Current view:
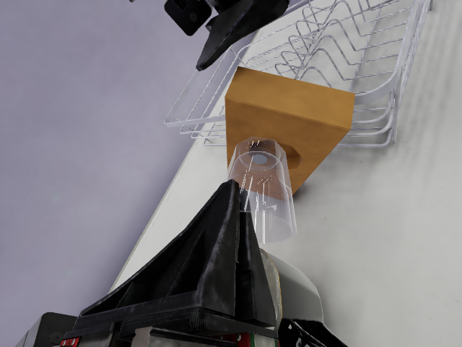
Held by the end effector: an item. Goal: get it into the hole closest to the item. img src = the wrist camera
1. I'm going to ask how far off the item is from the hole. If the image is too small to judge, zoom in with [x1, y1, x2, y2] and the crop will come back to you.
[200, 100, 350, 250]
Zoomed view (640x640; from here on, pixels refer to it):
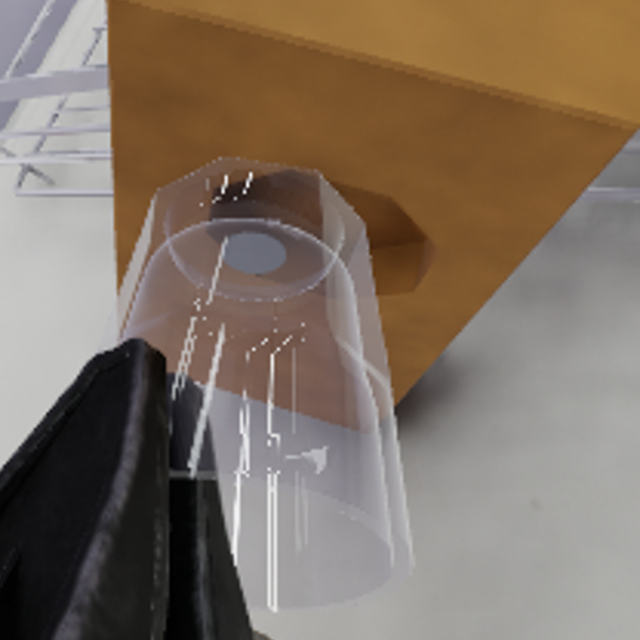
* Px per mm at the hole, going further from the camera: 2.3
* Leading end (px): [252, 232]
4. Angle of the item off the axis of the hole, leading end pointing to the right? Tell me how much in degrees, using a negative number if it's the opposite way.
-9.1
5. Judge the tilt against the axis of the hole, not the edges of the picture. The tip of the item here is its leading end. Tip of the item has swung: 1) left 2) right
1
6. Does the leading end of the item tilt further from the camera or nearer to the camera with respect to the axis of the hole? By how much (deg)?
11.1 degrees further
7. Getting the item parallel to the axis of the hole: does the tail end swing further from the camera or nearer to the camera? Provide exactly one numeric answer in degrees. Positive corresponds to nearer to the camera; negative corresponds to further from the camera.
-11.1
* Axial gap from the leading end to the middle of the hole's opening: 5.5 mm
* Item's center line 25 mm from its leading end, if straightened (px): [221, 334]
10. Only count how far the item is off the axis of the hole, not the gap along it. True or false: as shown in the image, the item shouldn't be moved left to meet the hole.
True
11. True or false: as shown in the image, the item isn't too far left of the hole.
False
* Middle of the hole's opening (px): [316, 241]
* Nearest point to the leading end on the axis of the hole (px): [310, 262]
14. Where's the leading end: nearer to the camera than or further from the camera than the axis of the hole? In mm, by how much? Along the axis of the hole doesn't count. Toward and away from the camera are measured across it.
6.1 mm nearer
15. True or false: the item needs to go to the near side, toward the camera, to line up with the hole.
False
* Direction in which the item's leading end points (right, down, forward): [0.15, -0.81, 0.56]
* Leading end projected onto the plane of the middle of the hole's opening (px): [259, 211]
